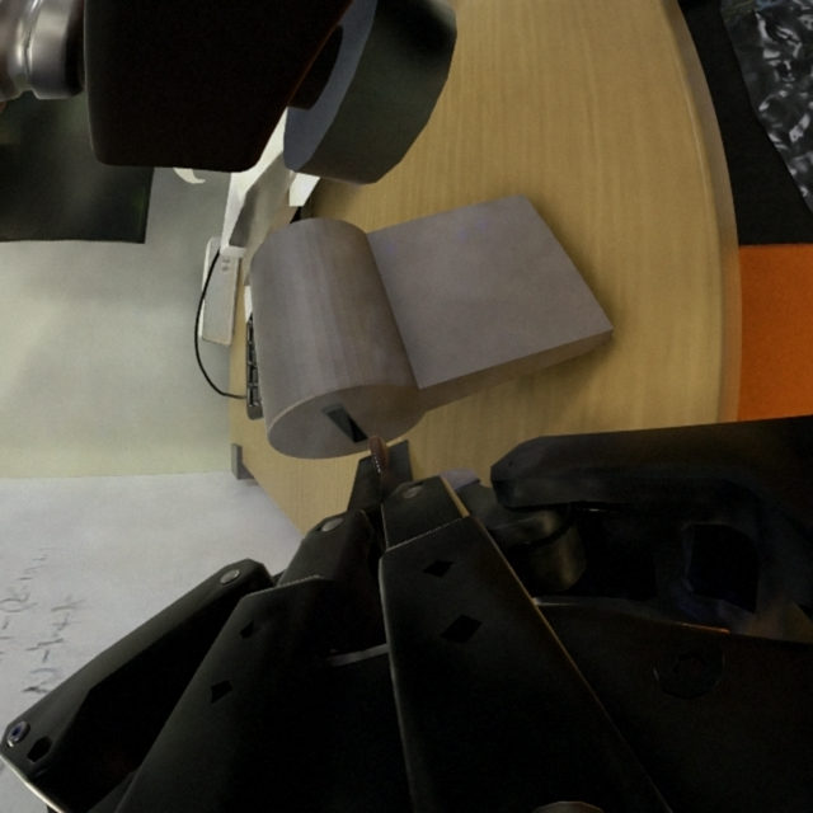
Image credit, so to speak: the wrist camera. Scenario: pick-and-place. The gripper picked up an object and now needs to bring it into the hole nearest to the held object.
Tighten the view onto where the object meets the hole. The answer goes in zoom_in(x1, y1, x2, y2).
zoom_in(300, 320, 440, 460)
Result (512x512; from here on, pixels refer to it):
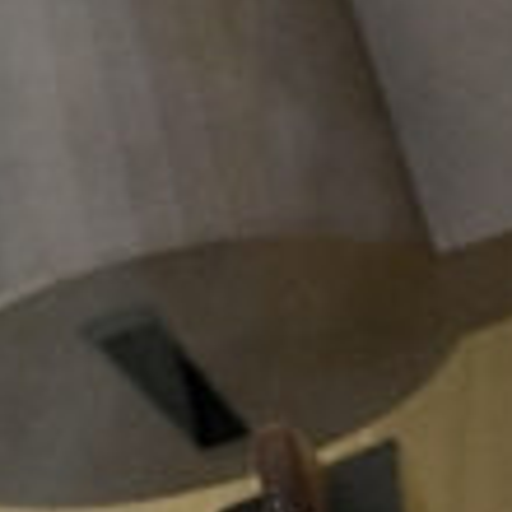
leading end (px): [301, 464]
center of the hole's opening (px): [181, 392]
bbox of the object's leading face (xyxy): [247, 412, 347, 508]
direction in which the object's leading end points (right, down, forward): [-0.28, -0.87, 0.42]
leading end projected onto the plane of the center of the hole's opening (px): [270, 350]
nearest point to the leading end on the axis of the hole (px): [209, 505]

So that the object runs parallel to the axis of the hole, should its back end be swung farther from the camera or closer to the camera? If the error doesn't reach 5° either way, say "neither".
neither

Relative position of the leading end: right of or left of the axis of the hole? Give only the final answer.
right

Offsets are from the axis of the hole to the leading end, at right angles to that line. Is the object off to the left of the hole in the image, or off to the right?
It's off to the right.

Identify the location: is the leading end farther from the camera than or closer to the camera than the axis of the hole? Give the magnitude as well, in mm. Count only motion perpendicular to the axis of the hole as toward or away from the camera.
3 mm closer

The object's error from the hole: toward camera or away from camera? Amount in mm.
Toward camera, 3 mm.
